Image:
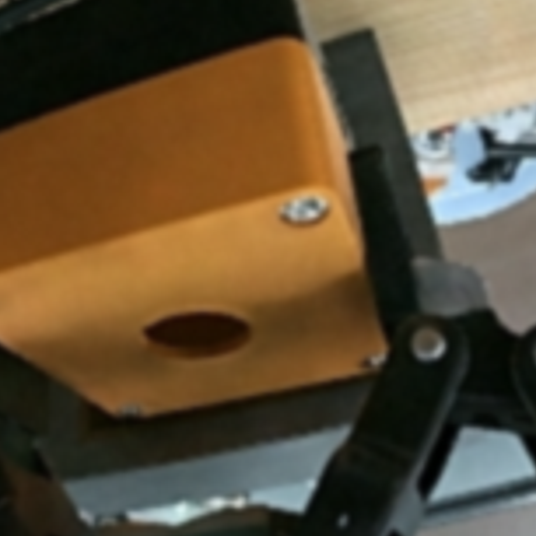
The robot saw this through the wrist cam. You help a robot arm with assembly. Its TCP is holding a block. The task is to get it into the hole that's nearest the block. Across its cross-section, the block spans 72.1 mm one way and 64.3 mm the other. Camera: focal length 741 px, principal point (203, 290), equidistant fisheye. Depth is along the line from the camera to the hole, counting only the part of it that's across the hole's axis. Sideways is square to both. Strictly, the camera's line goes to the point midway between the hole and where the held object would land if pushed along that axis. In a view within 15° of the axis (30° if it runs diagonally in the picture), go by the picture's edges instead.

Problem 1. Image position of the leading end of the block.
(244, 279)
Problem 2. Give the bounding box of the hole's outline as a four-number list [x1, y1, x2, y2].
[87, 153, 374, 433]
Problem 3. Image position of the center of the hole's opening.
(214, 287)
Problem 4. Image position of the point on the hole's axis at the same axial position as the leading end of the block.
(206, 278)
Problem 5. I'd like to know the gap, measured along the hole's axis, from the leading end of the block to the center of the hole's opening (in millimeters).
5.3 mm
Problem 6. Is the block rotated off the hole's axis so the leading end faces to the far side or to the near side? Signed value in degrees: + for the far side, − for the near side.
+4.9
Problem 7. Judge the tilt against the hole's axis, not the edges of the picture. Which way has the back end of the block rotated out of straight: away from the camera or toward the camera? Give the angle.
Toward the camera, 4.9°
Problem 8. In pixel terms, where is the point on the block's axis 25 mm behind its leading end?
(210, 232)
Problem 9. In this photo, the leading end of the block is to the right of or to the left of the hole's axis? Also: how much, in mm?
Right, 7.7 mm
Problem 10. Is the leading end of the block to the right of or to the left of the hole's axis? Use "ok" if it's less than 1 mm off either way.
Right
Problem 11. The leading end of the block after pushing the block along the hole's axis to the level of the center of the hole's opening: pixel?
(251, 289)
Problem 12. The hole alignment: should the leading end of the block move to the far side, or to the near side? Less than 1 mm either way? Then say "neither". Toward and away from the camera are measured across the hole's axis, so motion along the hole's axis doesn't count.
Far side
